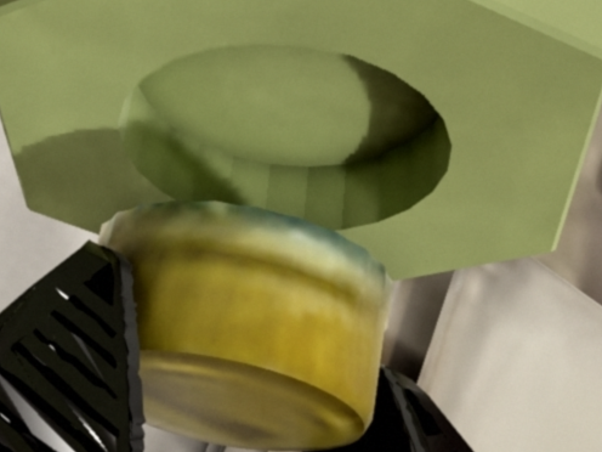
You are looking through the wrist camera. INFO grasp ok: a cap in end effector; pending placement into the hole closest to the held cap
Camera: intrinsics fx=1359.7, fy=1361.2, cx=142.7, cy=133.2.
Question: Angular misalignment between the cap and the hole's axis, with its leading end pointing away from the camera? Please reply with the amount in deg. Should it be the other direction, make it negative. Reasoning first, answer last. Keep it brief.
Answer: If it were straight, the cap would be seen about 61° from end-on
It's seen about 68° from end-on
Its tail end leans 68 - 61 = 7° away from the camera, so its leading end points toward the camera
Final answer: -7
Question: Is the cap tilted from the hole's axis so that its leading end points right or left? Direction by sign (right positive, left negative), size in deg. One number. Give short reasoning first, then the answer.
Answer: Leading end at [243, 267]
10 mm back along its center line: [224, 367]
If it were straight, that would be at [231, 364]
The difference has a component of 6.8 px left
At about 11.0 px/mm, that's 6.8 / 11.0 = 0.6 mm
Its tail end leans asin(0.6 / 10) = 3° that way, so its leading end points right
Final answer: 3
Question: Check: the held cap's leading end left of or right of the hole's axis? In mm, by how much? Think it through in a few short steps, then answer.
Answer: Leading end at [243, 267], hole at [281, 146]
Gap along the axis ≈ 11.7 mm
Pushed straight in, it lands at [255, 165]
Its miss has a component of 24.1 px left
Scale that way ≈ 10.21 px/mm
Offset = 24.1 / 10.21 = 2.4 mm
Final answer: left, 2.4 mm
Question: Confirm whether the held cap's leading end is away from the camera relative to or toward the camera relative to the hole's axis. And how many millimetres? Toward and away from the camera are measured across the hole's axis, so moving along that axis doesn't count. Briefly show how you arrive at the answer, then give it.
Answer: Leading end at [243, 267], hole at [281, 146]
Gap along the axis ≈ 11.7 mm
Pushed straight in, it lands at [255, 165]
Its miss has a component of 22.0 px away from the camera
Scale that way ≈ 5.63 px/mm
Offset = 22.0 / 5.63 = 3.9 mm
Final answer: away, 3.9 mm
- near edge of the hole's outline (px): [294, 43]
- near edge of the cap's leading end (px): [247, 205]
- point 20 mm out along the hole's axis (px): [262, 331]
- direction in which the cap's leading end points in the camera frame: [0.20, -0.87, 0.45]
